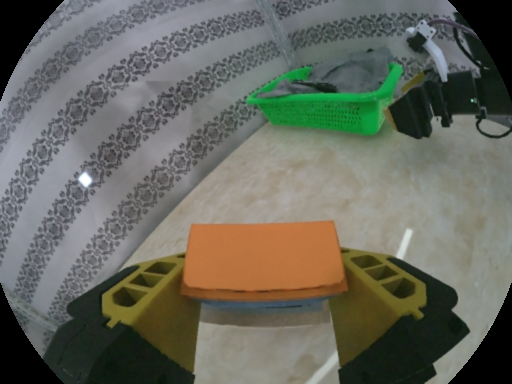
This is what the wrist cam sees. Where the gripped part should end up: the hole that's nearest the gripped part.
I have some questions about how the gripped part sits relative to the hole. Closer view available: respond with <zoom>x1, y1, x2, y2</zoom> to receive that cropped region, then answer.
<zoom>160, 180, 350, 370</zoom>
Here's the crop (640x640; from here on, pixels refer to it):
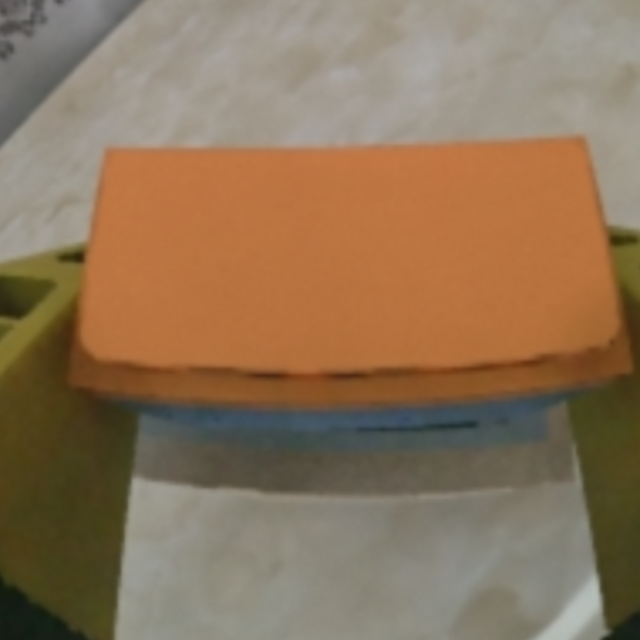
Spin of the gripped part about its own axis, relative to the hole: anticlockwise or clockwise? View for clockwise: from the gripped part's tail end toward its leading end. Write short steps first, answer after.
Across its leading end, its midline runs from (178,342) to (519,334)
Matched to the hole, that would run from (178,336) to (519,340)
So it's rolled about 2° anticlockwise
Answer: anticlockwise
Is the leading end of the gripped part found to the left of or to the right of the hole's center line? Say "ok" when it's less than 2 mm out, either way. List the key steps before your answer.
Leading end at (348,345), hole at (332,341)
Gap along the axis ≈ 7.9 mm
Pushed straight in, it lands at (348,352)
Its miss has a component of 16.0 px to the right
Scale that way ≈ 5.13 px/mm
Offset = 16.0 / 5.13 = 3.1 mm
Answer: right
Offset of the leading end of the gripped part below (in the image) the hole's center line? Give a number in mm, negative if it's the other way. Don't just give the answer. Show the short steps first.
Leading end at (348,345), hole at (332,341)
Gap along the axis ≈ 7.9 mm
Pushed straight in, it lands at (348,352)
Its miss has a component of 11.7 px toward the bottom of the picture
Scale that way ≈ 4.85 px/mm
Offset = 11.7 / 4.85 = 2.4 mm
Answer: 2.4
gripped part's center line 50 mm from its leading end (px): (348,259)
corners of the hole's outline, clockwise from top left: (174,250), (497,254), (509,424), (154,416)
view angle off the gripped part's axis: 11°
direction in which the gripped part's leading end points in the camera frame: [0.04, 0.63, 0.78]
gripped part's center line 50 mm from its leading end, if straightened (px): (348,263)
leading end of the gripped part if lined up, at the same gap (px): (331,333)
